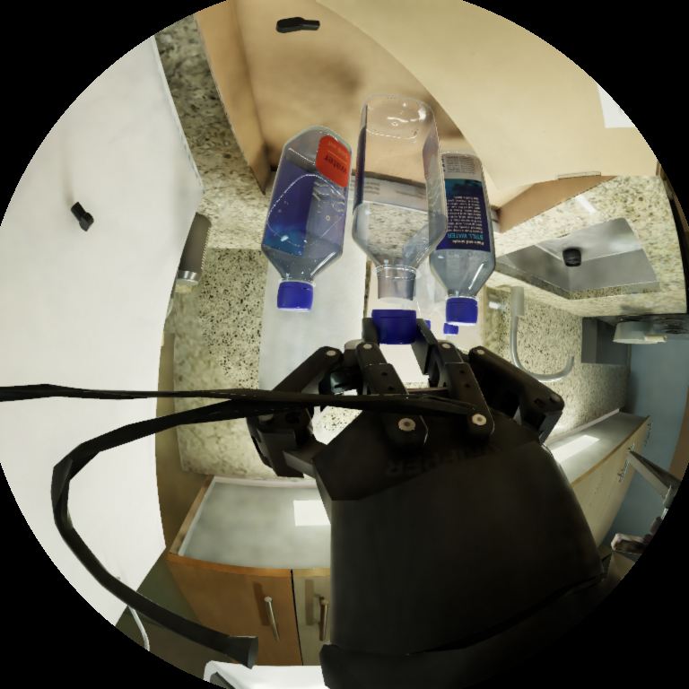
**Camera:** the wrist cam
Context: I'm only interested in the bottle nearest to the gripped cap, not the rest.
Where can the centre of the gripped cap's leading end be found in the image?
[394, 309]
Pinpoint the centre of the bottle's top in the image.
[395, 300]
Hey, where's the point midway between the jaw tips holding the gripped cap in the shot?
[391, 330]
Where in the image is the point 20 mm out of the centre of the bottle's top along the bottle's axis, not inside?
[393, 331]
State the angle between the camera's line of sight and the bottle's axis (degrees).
80°
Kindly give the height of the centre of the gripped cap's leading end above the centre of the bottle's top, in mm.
5.6 mm
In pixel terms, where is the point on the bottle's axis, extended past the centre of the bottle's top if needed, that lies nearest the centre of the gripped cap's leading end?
[394, 309]
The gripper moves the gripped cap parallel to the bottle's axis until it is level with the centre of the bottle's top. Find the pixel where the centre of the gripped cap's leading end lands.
[394, 301]
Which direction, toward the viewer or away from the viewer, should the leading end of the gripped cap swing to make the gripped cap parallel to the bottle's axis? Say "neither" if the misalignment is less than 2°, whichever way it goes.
away
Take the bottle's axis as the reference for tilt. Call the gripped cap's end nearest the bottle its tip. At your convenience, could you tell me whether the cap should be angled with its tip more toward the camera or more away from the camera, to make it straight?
Away
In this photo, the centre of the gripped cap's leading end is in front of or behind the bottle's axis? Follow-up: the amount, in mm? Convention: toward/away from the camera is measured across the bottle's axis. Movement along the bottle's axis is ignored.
Can't tell exactly from this view: somewhere between 5.0 mm in front and 11.0 mm behind. A closer look or another angle would help.
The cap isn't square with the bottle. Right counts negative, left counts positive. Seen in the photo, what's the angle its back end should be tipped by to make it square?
3°
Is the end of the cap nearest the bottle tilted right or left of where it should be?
left
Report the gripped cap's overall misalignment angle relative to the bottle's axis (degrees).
8°
